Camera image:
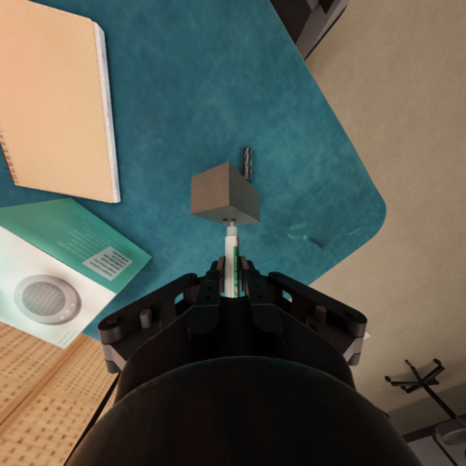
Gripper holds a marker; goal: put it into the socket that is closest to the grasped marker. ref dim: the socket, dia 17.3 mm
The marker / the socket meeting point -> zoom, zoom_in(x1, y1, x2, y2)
zoom_in(180, 190, 280, 290)
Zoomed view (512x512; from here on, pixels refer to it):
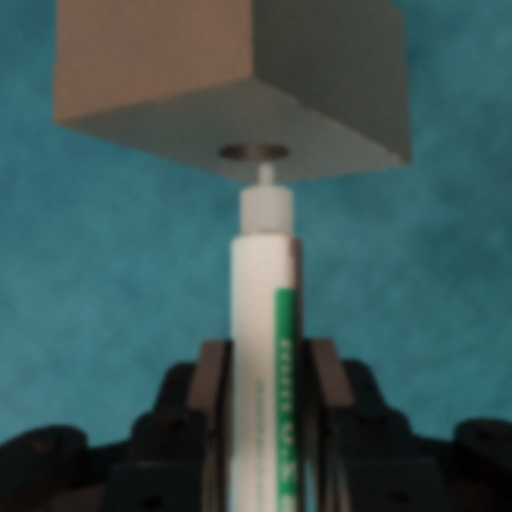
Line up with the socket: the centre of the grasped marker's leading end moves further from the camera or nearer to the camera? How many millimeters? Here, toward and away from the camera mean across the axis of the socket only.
Can't tell exactly from this view: probably between 3 mm nearer and 10 mm further. A closer look or another angle would help.
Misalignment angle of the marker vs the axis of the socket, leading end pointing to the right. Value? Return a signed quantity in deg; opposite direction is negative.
0
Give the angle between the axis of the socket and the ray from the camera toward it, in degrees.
76°
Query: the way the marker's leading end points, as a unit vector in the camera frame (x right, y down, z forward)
[-0.01, -0.97, 0.25]
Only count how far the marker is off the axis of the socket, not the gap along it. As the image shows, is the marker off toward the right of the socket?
Yes
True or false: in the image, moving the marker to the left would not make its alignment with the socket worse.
True
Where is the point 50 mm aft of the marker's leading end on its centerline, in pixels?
(268, 375)
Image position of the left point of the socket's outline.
(218, 153)
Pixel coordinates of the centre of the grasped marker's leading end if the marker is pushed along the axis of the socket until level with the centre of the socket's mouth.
(265, 150)
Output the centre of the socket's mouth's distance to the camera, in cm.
17.4 cm
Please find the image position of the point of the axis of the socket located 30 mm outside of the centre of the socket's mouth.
(255, 275)
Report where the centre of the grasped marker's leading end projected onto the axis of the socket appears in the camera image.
(254, 165)
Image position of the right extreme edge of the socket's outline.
(289, 152)
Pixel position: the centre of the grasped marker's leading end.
(266, 163)
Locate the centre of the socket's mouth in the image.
(253, 152)
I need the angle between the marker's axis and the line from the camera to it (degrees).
71°
